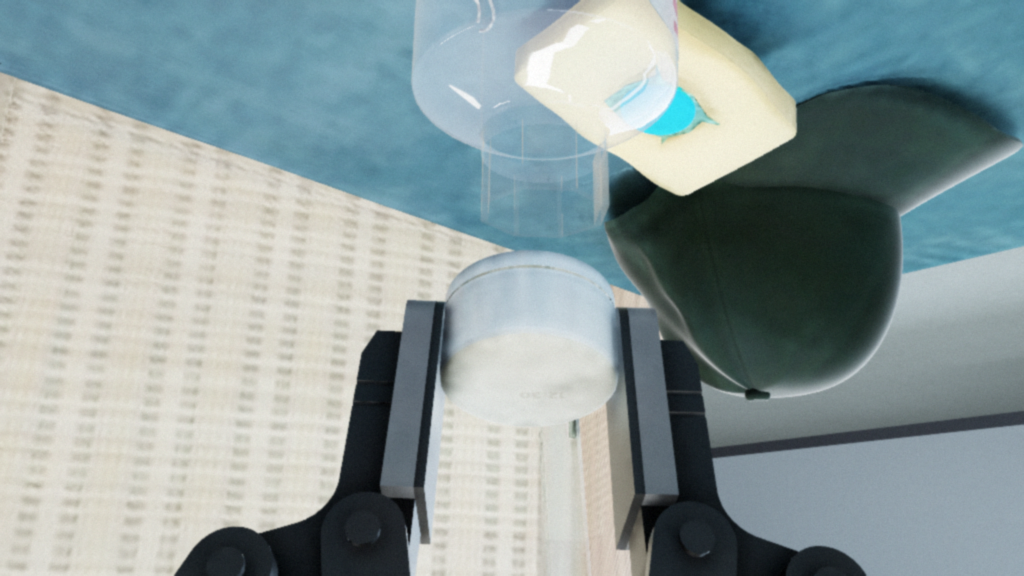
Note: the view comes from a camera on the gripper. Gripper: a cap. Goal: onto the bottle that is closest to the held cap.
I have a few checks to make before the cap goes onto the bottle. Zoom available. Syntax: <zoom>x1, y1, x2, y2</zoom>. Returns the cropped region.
<zoom>360, 160, 700, 500</zoom>
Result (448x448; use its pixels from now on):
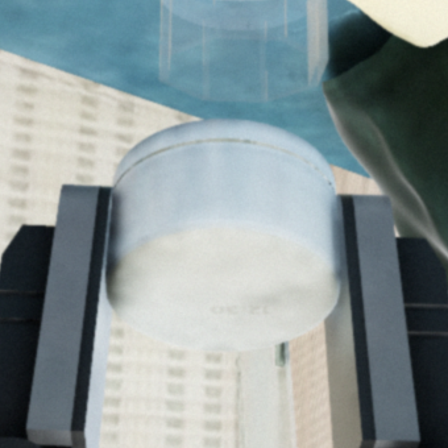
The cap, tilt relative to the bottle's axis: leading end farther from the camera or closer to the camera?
farther
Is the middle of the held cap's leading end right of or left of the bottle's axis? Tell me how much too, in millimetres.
left, 2.6 mm
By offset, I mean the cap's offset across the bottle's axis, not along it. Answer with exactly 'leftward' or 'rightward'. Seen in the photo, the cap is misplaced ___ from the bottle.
leftward
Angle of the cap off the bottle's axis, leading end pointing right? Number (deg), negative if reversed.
0
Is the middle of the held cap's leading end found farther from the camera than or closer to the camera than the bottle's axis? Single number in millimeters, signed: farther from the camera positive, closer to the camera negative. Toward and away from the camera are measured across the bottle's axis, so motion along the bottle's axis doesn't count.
-3.4
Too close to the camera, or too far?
Too close.
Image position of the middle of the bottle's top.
(241, 70)
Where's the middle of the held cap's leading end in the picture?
(223, 189)
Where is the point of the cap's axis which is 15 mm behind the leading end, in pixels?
(223, 279)
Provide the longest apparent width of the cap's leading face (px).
223 px
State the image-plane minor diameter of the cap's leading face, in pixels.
135 px
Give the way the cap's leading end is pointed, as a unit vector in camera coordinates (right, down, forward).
[0.02, -0.79, 0.62]
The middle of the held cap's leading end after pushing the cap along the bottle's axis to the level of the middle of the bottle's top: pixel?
(224, 61)
